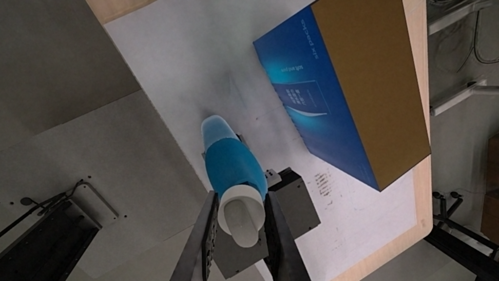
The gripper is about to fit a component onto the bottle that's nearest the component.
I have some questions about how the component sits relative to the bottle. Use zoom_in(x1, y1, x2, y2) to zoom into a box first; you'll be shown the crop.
zoom_in(180, 140, 280, 240)
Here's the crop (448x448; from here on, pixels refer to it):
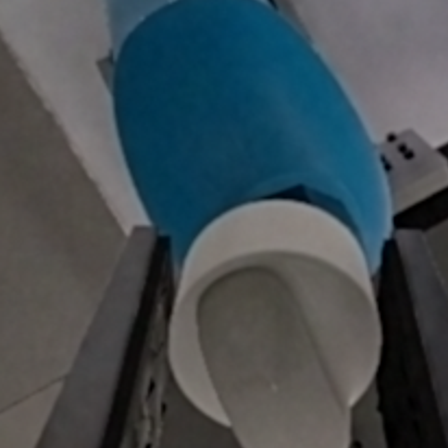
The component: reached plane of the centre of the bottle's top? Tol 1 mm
no
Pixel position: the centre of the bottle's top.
(307, 277)
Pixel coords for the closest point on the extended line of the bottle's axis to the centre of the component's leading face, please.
(331, 330)
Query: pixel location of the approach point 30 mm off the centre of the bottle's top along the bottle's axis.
(356, 387)
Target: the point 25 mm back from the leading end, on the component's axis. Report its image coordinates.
(274, 392)
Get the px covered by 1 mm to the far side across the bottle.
4.2
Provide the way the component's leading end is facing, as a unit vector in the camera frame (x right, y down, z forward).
[-0.04, -0.27, 0.96]
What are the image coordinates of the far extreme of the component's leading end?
(304, 358)
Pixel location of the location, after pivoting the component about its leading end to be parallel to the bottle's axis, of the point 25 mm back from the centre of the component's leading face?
(315, 390)
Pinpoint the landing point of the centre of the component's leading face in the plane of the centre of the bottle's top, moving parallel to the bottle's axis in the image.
(256, 233)
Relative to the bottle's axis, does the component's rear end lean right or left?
left
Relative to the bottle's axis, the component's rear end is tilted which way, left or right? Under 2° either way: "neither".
left
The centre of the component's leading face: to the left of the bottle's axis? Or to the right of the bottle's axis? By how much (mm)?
left, 5.8 mm
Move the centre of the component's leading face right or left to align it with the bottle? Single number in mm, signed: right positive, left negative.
5.8
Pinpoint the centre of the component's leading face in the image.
(275, 284)
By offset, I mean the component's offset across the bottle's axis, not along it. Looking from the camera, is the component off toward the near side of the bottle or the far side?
Near side
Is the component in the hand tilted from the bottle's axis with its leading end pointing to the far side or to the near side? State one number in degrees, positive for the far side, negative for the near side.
6
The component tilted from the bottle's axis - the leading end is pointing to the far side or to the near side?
far side
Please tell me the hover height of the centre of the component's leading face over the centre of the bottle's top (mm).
15.8 mm
